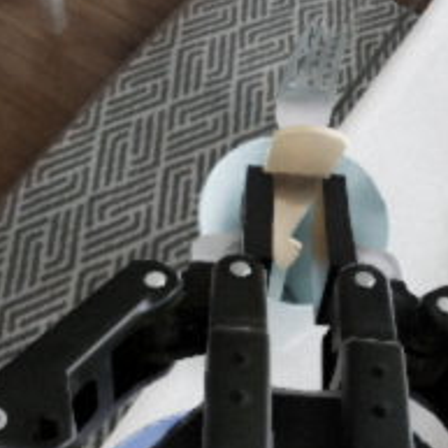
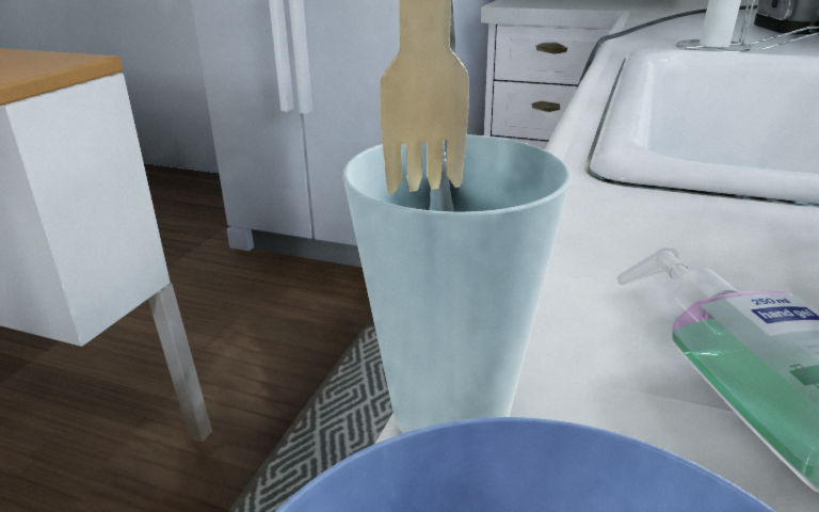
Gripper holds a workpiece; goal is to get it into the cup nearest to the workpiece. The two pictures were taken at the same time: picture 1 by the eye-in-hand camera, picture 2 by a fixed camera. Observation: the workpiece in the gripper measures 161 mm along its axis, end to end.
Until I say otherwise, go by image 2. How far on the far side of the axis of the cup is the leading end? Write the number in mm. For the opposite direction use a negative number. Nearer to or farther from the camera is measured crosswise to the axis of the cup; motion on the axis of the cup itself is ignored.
-30.2
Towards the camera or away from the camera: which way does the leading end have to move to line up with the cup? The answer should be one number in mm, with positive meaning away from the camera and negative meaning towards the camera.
30.2
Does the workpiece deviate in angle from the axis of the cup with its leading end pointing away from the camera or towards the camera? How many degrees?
14° away
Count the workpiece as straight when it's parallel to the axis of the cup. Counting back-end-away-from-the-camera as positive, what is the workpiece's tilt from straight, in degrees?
-14 degrees
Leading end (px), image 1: (256, 264)
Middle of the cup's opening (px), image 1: (296, 216)
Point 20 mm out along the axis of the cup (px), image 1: (305, 194)
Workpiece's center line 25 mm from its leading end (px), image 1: (261, 252)
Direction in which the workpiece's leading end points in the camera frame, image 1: [-0.07, 0.17, 0.98]
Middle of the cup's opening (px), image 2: (455, 167)
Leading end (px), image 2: (424, 189)
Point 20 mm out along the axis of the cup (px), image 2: (456, 117)
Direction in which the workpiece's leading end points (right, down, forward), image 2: [0.01, 0.74, 0.67]
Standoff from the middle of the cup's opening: 2.9 mm
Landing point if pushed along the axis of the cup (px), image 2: (424, 196)
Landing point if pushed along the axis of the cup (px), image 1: (255, 266)
